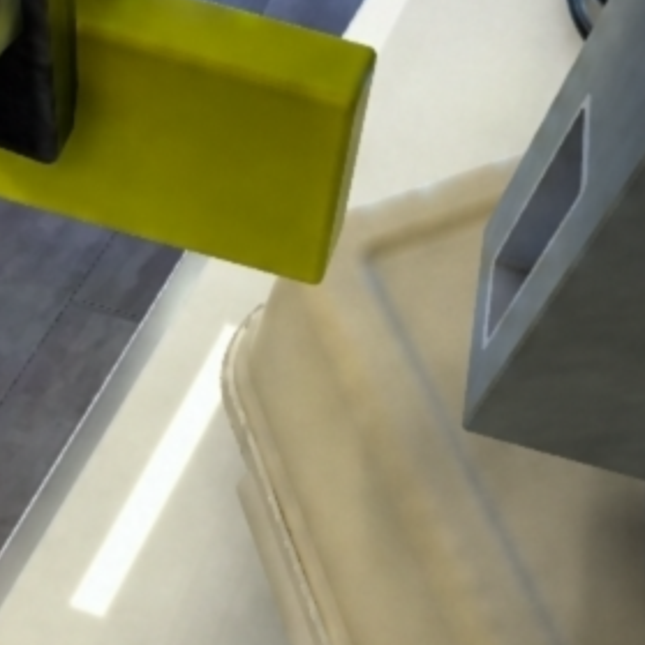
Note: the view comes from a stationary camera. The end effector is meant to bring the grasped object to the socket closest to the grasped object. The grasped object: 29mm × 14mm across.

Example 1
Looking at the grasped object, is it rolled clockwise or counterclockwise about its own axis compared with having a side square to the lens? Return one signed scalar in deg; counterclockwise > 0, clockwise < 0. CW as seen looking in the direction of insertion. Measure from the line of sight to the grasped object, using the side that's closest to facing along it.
-35.5

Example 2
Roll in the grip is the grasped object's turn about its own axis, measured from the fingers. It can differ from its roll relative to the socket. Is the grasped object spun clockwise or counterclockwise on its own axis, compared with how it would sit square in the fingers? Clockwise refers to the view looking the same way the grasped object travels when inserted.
counterclockwise

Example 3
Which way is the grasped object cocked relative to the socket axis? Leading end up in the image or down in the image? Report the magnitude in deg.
up, 1.5°

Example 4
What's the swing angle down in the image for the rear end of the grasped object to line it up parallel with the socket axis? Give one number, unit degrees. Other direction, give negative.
-1.5

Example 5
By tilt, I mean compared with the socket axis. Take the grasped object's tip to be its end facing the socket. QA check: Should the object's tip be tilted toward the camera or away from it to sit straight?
The tip should be tilted 8.6° away from the camera.

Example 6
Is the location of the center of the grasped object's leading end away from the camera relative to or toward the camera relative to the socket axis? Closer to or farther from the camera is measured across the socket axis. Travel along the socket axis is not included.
toward

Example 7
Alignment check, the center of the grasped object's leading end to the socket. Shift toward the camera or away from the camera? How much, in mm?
away, 4.2 mm

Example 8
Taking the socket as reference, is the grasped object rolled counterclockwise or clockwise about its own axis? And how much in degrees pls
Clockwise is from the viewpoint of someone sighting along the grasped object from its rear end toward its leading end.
counterclockwise, 7.5°

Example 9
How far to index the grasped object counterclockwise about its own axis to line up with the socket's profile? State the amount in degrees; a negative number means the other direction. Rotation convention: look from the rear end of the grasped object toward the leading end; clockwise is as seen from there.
-7.5

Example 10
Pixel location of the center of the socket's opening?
[532, 230]

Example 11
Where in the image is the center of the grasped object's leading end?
[348, 174]

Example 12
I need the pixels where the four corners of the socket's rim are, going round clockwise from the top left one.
[584, 102], [580, 192], [485, 343], [494, 260]

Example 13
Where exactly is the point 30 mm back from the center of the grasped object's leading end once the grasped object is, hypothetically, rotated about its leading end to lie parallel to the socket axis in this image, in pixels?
[119, 103]

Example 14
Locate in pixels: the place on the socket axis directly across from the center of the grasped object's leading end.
[347, 173]

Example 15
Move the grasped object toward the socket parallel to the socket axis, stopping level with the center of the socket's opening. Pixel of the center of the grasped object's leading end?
[539, 233]
